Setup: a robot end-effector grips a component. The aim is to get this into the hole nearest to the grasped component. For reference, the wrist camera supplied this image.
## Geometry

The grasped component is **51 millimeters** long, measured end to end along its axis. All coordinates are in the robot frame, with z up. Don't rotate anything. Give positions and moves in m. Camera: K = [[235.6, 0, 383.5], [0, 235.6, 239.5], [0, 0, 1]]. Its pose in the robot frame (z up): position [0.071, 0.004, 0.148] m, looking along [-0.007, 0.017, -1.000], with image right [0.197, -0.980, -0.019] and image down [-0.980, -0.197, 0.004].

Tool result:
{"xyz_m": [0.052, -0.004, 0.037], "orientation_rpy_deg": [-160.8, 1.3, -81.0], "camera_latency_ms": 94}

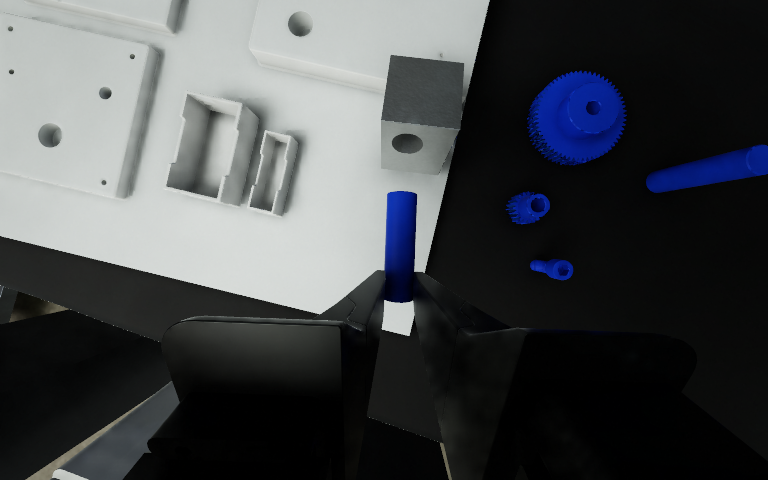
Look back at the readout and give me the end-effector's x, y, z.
[0.052, -0.004, 0.037]
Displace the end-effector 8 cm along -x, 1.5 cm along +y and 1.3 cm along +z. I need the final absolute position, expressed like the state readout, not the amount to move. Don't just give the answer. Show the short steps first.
Now at [0.052, -0.004, 0.037]
Move by [-0.080, 0.015, 0.013]
x: 0.052 - 0.080 = -0.028
y: -0.004 + 0.015 = 0.011
z: 0.037 + 0.013 = 0.050
Final answer: [-0.028, 0.011, 0.050]
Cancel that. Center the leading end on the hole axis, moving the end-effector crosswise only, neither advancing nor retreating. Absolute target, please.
[0.050, -0.004, 0.027]
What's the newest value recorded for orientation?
[-160.8, 1.3, -81.0]
